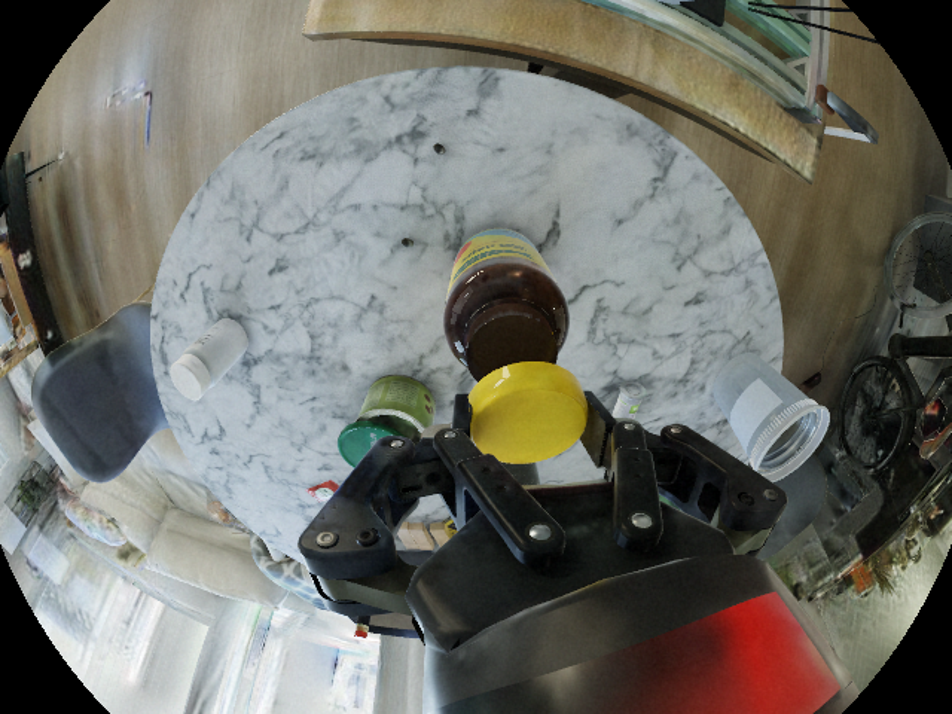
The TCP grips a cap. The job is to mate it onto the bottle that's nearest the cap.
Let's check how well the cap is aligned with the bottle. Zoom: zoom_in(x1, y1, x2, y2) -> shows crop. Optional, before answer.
zoom_in(400, 260, 650, 510)
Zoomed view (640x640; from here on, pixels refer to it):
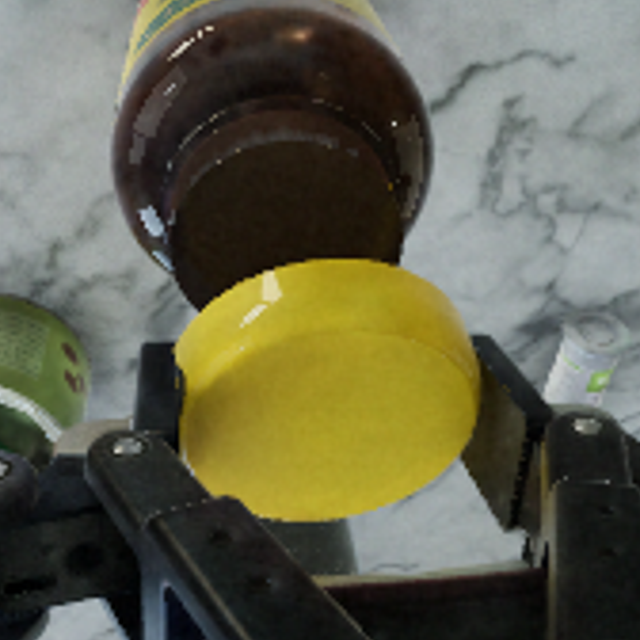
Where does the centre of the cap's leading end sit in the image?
(320, 375)
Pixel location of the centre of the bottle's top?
(287, 248)
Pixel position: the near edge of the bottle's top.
(268, 141)
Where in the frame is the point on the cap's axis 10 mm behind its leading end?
(327, 416)
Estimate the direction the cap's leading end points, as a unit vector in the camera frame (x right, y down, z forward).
[-0.03, -0.62, 0.78]
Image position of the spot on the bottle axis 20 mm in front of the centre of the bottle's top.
(296, 304)
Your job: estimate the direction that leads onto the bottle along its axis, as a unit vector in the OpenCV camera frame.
[0.00, -0.52, 0.85]
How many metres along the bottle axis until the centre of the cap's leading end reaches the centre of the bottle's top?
0.0304 m
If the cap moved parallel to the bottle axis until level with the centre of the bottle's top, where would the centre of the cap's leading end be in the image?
(304, 284)
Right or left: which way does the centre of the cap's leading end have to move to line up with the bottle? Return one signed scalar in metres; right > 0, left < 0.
-0.0023
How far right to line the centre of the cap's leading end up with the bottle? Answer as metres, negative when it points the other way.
-0.0023
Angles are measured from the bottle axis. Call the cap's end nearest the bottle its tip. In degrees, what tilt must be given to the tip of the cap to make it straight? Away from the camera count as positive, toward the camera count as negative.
+7.4°
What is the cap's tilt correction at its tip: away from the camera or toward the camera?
The tip needs 7.4° away from the camera.
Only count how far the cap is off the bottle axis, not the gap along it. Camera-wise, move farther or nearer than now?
Nearer
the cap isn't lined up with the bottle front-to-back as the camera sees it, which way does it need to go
forward, toward the camera
